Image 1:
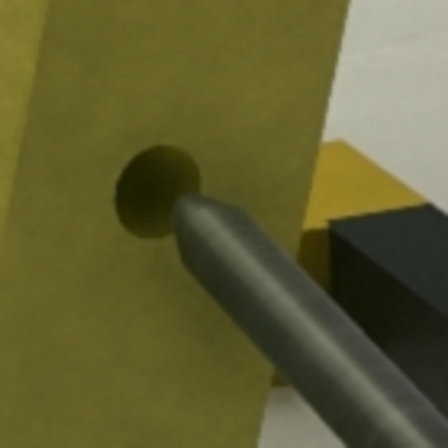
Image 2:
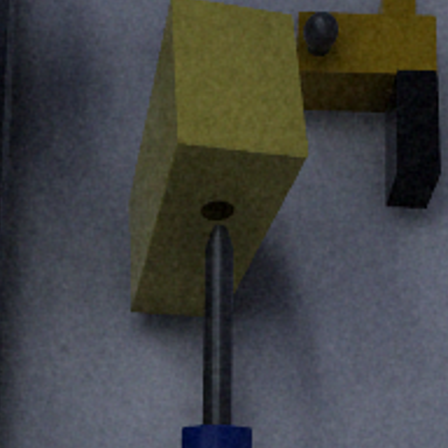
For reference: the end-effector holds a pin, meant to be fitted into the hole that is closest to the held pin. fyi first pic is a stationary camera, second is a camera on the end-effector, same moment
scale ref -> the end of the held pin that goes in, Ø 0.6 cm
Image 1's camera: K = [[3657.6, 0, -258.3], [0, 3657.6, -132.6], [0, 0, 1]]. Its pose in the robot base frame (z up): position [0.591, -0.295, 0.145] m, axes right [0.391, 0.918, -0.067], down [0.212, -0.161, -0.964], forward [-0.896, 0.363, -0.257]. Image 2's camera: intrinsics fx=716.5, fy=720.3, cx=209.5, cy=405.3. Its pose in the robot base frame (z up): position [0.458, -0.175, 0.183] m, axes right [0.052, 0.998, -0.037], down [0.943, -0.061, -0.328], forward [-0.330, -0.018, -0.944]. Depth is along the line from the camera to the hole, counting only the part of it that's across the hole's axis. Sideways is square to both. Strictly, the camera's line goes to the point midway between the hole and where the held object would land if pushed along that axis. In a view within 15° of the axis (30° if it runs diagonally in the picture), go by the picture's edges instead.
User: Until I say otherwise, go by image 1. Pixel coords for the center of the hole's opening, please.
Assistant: (158, 192)
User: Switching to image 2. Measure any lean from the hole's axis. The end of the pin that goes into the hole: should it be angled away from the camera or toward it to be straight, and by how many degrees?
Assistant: Away from the camera, 10°
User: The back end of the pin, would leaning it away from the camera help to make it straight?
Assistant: No
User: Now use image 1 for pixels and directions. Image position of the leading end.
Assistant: (187, 209)
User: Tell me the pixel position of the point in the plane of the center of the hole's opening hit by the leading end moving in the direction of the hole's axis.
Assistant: (161, 193)
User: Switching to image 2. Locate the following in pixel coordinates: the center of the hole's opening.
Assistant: (217, 210)
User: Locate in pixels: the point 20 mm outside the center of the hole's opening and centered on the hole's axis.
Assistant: (222, 294)
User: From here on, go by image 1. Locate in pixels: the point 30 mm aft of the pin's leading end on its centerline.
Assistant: (387, 424)
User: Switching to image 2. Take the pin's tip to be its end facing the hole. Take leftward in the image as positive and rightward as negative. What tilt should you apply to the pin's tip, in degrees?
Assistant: 4°
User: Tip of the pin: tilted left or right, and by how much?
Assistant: Right by 4°
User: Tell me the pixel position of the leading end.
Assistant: (219, 226)
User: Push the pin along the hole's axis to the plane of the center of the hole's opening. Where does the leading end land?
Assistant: (218, 211)
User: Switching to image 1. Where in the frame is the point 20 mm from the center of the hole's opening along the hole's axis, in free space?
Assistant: (302, 277)
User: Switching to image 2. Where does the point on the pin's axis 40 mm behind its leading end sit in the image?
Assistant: (217, 413)
